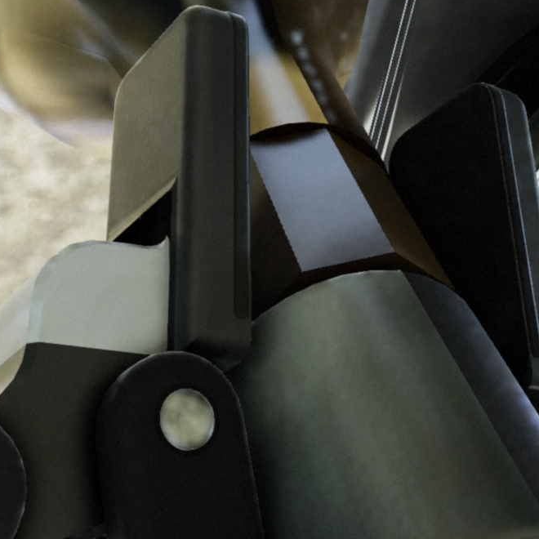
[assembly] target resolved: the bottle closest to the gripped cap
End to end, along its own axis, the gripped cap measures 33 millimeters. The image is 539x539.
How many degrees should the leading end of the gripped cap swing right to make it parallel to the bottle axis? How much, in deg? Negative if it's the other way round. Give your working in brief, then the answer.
Leading end at (340, 382)
10 mm back along its center line: (374, 456)
If it were straight, that would be at (370, 454)
The difference has a component of 2.7 px right
At about 10.55 px/mm, that's 2.7 / 10.55 = 0.3 mm
Its tail end leans asin(0.3 / 10) = 2° that way, so its leading end points left
Final answer: 2
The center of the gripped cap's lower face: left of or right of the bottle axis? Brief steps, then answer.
Leading end at (340, 382), bottle at (350, 351)
Gap along the axis ≈ 3.1 mm
Pushed straight on, it lands at (331, 361)
Its miss has a component of 21.4 px left
Scale that way ≈ 9.54 px/mm
Offset = 21.4 / 9.54 = 2.2 mm
Final answer: Left
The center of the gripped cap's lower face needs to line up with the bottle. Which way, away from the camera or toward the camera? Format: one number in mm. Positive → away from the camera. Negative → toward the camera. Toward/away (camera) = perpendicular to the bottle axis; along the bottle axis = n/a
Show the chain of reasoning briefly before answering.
Leading end at (340, 382), bottle at (350, 351)
Gap along the axis ≈ 3.1 mm
Pushed straight on, it lands at (331, 361)
Its miss has a component of 1.1 px away from the camera
Scale that way ≈ 6.86 px/mm
Offset = 1.1 / 6.86 = 0.2 mm
Final answer: -0.2
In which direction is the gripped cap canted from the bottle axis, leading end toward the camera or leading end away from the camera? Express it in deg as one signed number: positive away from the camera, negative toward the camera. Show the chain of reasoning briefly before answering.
If it were straight, the gripped cap would be seen about 46° from end-on
It's seen about 50° from end-on
Its tail end leans 50 - 46 = 4° away from the camera, so its leading end points toward the camera
Final answer: -4
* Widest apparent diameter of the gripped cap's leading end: 301 px
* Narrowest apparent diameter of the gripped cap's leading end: 200 px
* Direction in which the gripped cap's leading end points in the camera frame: [-0.35, -0.45, 0.82]
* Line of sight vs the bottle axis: 45 degrees
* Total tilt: 3 degrees
